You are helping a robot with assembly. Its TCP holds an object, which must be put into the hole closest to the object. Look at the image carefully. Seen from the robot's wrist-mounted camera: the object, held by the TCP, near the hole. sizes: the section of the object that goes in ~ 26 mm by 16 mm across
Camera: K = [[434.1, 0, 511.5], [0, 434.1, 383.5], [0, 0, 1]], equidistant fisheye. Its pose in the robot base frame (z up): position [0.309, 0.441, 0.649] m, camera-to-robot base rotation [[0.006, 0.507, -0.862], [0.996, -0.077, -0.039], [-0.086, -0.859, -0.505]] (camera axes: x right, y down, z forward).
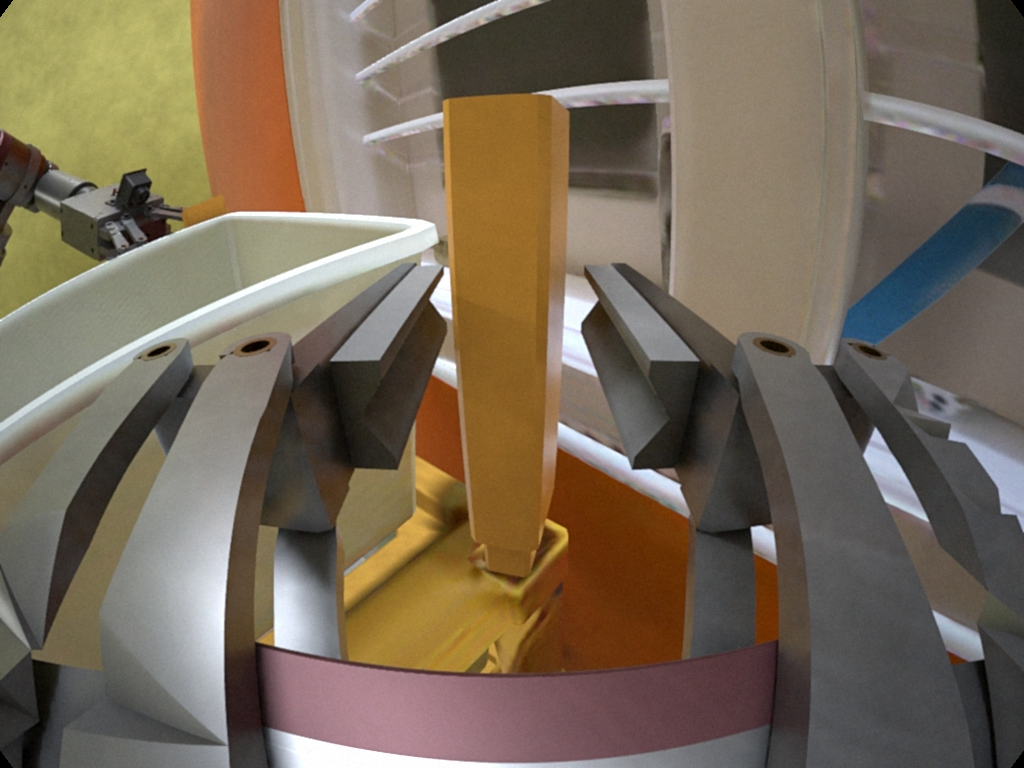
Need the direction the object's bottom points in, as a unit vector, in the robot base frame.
[0.02, -0.08, -1.00]
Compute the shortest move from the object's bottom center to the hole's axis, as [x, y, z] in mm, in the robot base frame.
[-5.1, 0.6, 0.0]
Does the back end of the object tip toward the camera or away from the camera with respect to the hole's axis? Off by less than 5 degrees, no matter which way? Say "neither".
neither
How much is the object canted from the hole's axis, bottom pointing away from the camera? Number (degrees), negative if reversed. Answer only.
-1
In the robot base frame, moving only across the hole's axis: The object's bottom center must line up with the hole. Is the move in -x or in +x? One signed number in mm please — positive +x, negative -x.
-5.1
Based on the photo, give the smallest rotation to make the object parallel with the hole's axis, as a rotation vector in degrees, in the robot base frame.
[5, 1, 0]
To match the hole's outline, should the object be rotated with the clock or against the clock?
with
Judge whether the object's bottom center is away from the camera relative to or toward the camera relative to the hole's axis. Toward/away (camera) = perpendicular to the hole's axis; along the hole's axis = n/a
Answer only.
Toward
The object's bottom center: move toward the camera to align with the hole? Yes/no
No
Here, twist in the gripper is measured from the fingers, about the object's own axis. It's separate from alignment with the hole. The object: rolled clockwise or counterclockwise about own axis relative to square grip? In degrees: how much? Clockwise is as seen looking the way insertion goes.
Clockwise, 14 degrees
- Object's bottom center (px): (515, 546)
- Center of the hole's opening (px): (517, 546)
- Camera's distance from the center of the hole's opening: 17.2 cm
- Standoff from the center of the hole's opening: 6.3 mm
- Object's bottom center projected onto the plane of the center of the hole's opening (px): (516, 556)
